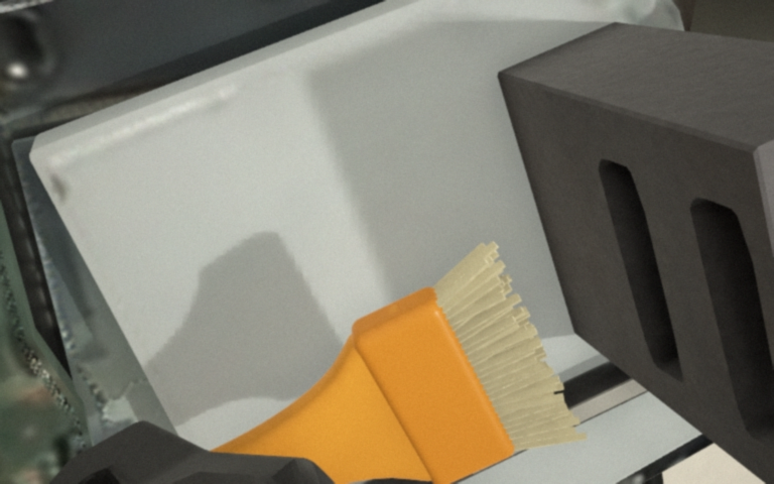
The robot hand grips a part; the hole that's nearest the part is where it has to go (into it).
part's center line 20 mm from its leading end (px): (427, 392)
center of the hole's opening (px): (642, 274)
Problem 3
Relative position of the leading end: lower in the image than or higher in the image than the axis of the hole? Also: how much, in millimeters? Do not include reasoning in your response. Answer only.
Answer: 2 mm lower
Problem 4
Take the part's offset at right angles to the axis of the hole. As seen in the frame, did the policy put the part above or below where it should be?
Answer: Below
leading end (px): (542, 339)
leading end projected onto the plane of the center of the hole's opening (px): (653, 285)
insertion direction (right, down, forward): [0.90, -0.41, 0.16]
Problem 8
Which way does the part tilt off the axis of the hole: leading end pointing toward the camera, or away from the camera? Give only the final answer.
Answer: toward
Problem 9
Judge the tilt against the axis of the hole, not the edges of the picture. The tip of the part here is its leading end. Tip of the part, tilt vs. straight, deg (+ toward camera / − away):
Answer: 15°
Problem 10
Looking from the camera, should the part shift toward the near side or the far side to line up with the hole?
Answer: Far side
